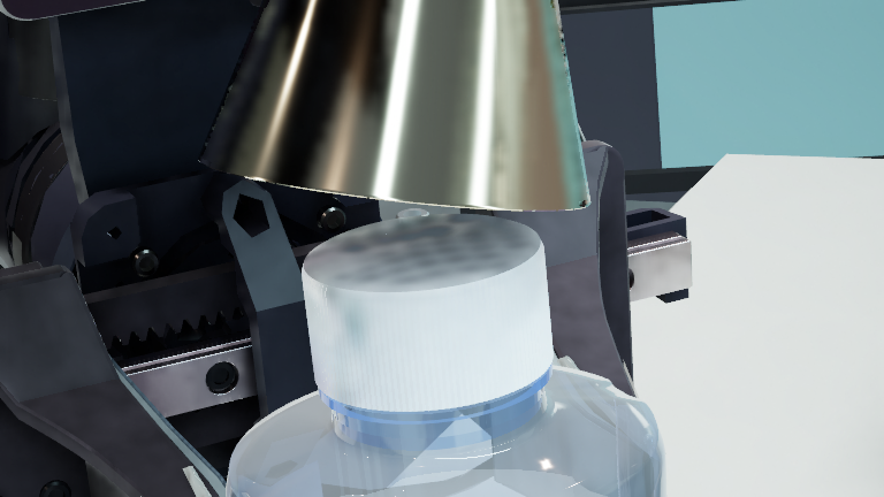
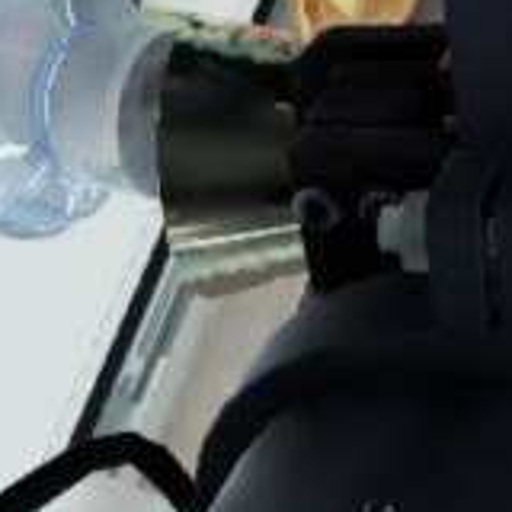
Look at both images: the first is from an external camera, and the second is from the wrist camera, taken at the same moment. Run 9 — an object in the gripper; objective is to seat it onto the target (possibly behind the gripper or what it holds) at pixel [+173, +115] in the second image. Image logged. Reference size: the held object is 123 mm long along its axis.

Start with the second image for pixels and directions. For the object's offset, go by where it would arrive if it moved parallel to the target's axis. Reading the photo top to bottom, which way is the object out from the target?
Toward the bottom

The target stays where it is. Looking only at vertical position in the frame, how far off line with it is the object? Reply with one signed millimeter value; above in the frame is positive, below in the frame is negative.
-6.2 mm

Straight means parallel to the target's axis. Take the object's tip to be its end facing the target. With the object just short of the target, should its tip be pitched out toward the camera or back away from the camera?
Back away from the camera

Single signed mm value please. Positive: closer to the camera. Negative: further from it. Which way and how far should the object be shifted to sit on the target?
-2.2

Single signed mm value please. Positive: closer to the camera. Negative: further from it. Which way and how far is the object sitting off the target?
2.2

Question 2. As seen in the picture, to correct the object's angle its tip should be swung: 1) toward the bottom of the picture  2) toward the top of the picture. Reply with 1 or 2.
2
